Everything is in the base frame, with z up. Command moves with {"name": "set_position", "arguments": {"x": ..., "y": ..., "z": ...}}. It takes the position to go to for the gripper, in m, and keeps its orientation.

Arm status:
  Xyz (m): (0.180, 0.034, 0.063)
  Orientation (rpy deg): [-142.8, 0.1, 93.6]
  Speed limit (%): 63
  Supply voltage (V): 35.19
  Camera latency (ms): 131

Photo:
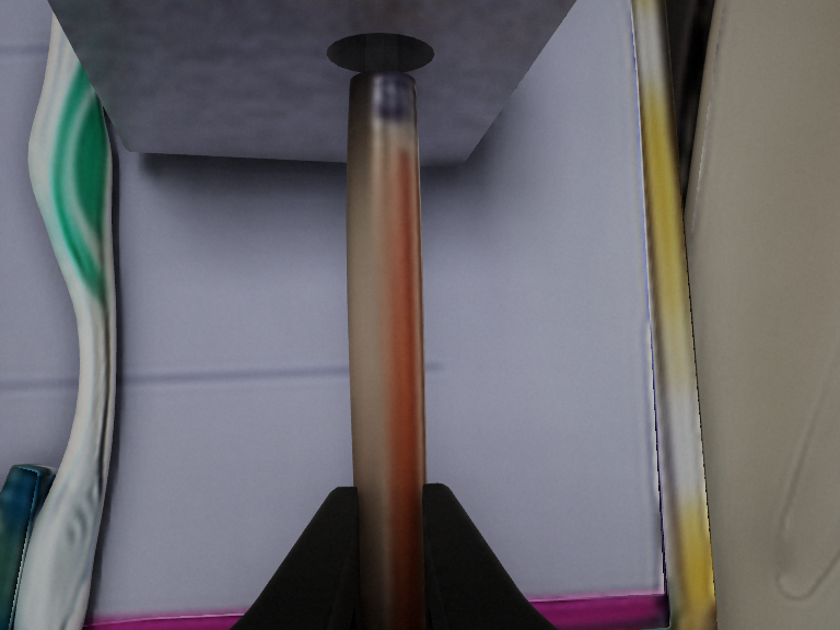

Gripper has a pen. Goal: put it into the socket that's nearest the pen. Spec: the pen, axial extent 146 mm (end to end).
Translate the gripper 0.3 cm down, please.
{"name": "set_position", "arguments": {"x": 0.180, "y": 0.034, "z": 0.060}}
